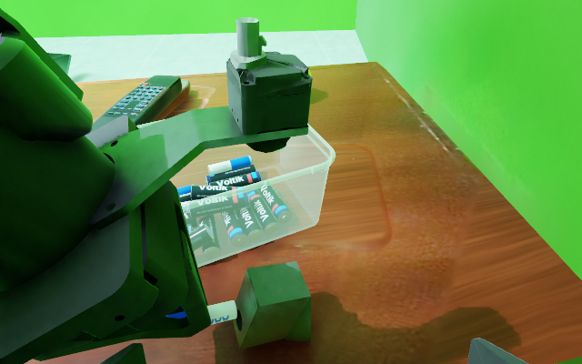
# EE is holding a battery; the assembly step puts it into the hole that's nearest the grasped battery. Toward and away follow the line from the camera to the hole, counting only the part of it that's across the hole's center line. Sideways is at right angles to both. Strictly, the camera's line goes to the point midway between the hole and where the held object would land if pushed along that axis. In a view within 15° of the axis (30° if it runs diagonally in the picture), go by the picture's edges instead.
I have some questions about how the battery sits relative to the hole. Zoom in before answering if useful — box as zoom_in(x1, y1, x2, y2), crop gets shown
zoom_in(180, 260, 280, 360)
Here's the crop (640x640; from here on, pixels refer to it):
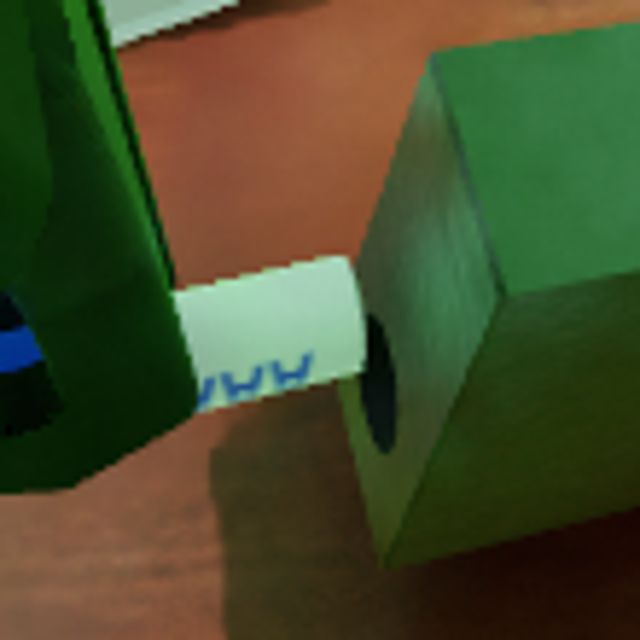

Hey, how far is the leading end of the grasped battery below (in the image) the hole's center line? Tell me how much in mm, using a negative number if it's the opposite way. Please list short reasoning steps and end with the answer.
Leading end at (354, 311), hole at (376, 382)
Gap along the axis ≈ 3.0 mm
Pushed straight in, it lands at (386, 305)
Its miss has a component of 74.1 px up in the image
Scale that way ≈ 11.37 px/mm
Offset = 74.1 / 11.37 = 6.5 mm
Answer: -6.5

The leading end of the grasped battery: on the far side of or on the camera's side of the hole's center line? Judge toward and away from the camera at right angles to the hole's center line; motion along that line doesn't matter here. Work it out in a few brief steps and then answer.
Leading end at (354, 311), hole at (376, 382)
Gap along the axis ≈ 3.0 mm
Pushed straight in, it lands at (386, 305)
Its miss has a component of 19.7 px towards the camera
Scale that way ≈ 2.95 px/mm
Offset = 19.7 / 2.95 = 6.7 mm
Answer: camera's side

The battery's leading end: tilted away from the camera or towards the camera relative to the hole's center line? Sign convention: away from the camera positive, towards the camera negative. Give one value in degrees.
-5

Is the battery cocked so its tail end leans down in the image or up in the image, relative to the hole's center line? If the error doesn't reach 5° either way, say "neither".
neither
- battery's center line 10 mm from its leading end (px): (246, 337)
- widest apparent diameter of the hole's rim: 145 px
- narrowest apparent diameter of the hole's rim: 37 px
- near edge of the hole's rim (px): (395, 380)
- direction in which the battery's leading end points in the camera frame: [0.92, -0.09, 0.38]
